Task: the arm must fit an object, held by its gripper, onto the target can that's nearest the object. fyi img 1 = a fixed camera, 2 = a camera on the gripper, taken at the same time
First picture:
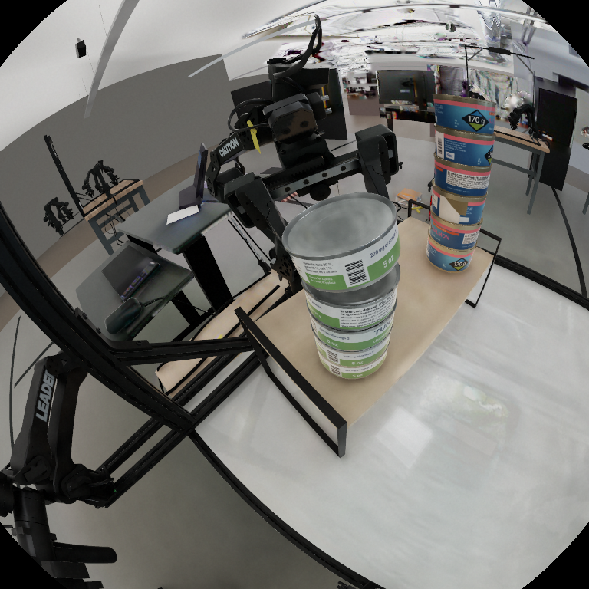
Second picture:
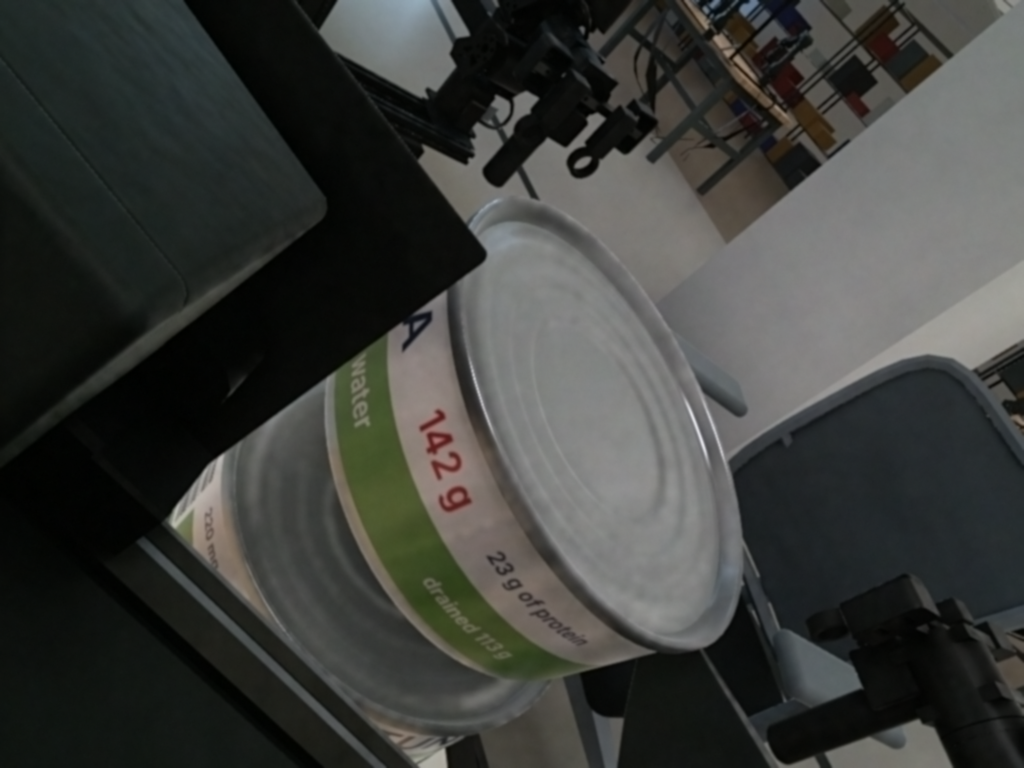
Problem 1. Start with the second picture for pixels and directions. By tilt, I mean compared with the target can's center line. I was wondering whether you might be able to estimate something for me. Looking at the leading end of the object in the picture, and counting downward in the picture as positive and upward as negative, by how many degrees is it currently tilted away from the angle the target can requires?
-11°
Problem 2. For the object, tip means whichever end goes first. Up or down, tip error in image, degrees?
Up 11°
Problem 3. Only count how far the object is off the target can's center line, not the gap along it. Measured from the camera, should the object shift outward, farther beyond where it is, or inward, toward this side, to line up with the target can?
Inward
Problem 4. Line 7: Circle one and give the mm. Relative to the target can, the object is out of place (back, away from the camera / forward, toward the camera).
Back, away from the camera, 4.4 mm
